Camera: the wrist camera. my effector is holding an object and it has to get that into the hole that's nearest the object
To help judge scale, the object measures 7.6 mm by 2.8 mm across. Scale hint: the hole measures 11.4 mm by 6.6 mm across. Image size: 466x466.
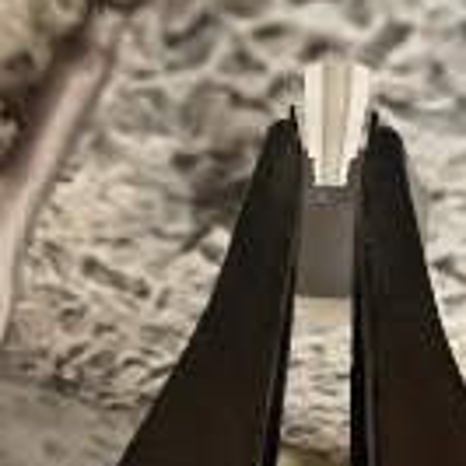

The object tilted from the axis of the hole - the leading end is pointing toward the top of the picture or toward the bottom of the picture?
Up
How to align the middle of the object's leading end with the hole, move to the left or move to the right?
Left
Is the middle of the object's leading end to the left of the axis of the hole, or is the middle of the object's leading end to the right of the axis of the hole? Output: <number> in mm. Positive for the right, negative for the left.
+2.2
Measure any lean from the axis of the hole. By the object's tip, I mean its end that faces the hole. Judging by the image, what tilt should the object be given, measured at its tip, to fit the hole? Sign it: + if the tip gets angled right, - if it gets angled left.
13°
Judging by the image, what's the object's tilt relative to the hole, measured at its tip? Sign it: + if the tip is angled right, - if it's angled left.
-13°
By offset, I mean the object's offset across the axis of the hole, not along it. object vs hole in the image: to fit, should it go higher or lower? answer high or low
high
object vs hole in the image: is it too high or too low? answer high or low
low
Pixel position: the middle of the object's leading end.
(330, 177)
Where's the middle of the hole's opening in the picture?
(332, 187)
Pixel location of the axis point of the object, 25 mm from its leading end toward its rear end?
(332, 148)
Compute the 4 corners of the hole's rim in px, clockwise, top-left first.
(305, 171), (361, 171), (359, 203), (303, 202)
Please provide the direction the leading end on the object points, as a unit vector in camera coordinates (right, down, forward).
[0.07, 0.15, 0.99]
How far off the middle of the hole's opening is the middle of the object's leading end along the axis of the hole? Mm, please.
12.4 mm
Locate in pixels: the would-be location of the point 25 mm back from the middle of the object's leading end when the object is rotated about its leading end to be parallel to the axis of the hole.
(296, 134)
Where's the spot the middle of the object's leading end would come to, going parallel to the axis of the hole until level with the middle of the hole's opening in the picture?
(343, 195)
